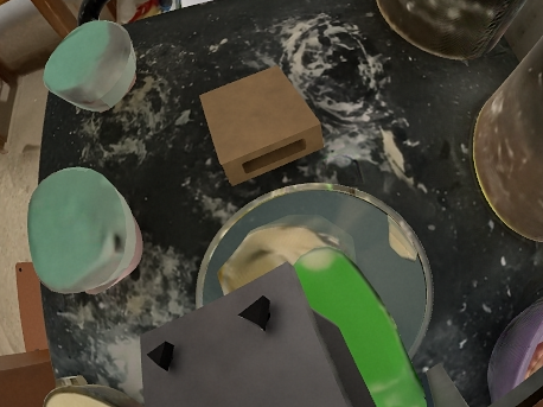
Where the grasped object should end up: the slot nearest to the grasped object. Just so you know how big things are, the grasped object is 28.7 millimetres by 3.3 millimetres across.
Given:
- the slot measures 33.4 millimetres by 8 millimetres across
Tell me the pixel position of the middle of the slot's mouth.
[274, 156]
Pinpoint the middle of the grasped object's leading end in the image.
[310, 250]
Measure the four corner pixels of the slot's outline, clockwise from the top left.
[240, 164], [304, 137], [307, 148], [245, 174]
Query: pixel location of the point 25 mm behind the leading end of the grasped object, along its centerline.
[340, 305]
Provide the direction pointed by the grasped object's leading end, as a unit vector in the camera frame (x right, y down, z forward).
[-0.42, -0.67, 0.61]
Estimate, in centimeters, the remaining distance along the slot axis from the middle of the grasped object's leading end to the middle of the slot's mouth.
5.4 cm
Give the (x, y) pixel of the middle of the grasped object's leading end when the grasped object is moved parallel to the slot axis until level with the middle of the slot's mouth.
[266, 160]
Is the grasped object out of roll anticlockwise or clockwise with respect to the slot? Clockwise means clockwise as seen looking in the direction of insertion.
clockwise
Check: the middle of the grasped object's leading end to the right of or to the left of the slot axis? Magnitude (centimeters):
0.5 cm left
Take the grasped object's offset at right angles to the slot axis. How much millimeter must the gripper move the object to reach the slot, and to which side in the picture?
5 mm to the right
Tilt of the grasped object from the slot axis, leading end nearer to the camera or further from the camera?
nearer
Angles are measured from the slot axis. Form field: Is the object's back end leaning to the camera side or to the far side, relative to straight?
The back end leans 9° to the far side.
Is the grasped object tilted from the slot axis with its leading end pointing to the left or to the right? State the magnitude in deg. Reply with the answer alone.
1° left
